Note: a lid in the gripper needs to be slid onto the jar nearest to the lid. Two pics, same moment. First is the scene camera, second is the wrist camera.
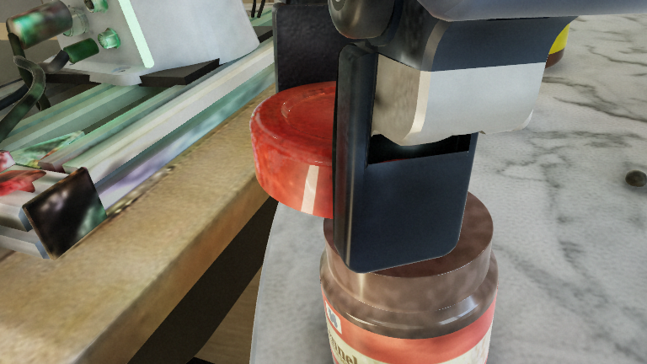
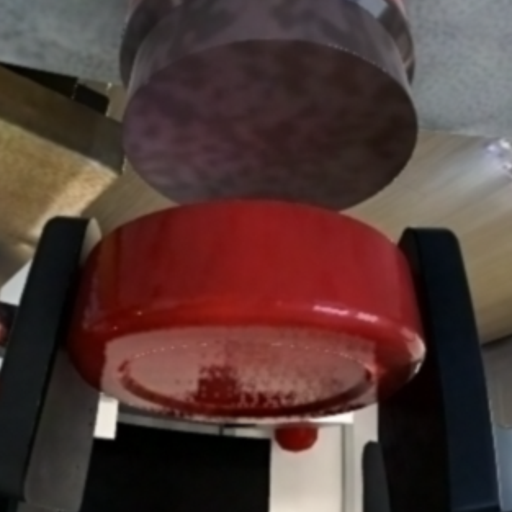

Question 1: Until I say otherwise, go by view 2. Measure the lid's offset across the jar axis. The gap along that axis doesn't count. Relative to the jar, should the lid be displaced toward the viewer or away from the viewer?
Toward the viewer
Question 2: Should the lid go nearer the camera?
Yes
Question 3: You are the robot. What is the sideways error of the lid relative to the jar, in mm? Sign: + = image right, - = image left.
-3 mm
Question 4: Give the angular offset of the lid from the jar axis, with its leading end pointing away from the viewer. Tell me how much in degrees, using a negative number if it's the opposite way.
7
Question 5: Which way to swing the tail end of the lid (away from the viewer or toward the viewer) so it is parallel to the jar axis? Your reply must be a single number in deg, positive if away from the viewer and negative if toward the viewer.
7
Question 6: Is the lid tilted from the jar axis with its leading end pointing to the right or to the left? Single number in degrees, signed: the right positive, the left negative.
0
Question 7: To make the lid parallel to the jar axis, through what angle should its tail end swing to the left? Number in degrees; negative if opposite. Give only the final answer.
0
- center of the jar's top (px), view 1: (405, 218)
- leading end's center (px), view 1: (355, 164)
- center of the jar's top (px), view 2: (270, 152)
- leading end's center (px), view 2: (246, 297)
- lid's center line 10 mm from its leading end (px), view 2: (245, 367)
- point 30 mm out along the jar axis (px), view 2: (270, 382)
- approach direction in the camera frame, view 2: [0.05, -0.82, 0.58]
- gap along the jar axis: 16 mm
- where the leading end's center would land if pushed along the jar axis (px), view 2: (248, 194)
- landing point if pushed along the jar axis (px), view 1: (360, 223)
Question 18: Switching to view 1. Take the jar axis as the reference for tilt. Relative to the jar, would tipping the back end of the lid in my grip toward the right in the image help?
No
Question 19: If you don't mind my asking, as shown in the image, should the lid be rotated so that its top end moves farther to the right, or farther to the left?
Its top end should move 6° farther to the left.
